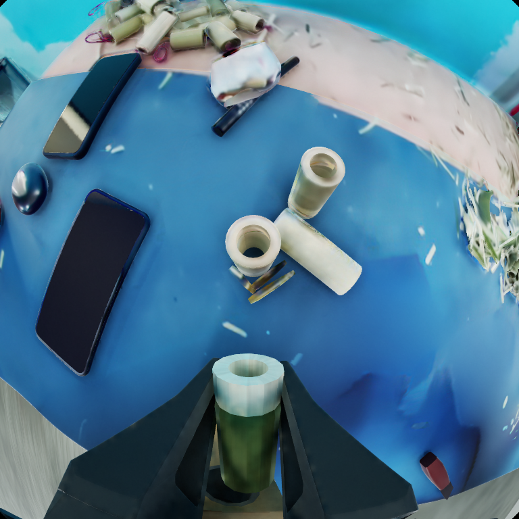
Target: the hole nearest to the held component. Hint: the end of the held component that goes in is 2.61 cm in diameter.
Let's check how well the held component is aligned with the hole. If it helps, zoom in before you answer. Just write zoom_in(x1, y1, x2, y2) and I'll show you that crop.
zoom_in(150, 289, 380, 519)
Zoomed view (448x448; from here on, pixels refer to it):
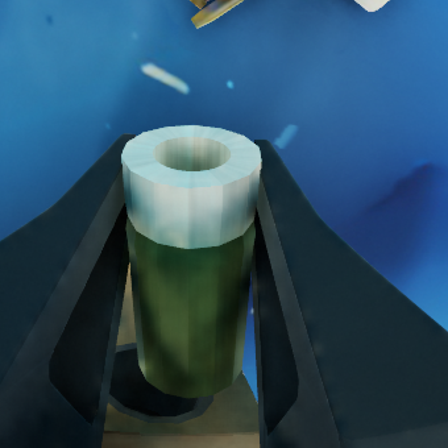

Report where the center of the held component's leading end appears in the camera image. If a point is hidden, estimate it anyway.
[190, 360]

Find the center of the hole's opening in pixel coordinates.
[153, 380]

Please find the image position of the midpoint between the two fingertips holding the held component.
[195, 156]

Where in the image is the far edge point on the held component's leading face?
[199, 327]

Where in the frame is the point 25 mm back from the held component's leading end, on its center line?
[190, 296]

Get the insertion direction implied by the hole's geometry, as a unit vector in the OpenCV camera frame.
[-0.25, 0.96, -0.13]

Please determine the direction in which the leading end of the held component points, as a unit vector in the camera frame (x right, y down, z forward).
[-0.02, 1.00, 0.04]

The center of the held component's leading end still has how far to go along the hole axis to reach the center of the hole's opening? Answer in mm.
10.4 mm

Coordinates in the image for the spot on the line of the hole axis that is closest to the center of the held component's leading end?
[161, 355]

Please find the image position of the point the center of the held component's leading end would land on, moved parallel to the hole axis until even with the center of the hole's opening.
[181, 385]

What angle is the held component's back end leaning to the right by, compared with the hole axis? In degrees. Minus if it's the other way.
-12

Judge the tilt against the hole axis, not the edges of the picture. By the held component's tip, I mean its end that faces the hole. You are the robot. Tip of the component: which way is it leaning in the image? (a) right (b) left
a

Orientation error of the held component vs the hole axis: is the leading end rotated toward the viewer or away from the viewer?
Away

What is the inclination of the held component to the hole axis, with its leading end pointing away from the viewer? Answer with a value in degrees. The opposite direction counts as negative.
12

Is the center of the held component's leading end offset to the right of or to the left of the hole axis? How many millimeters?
7.2 mm right

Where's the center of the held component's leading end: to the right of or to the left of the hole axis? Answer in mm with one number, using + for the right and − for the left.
7.2
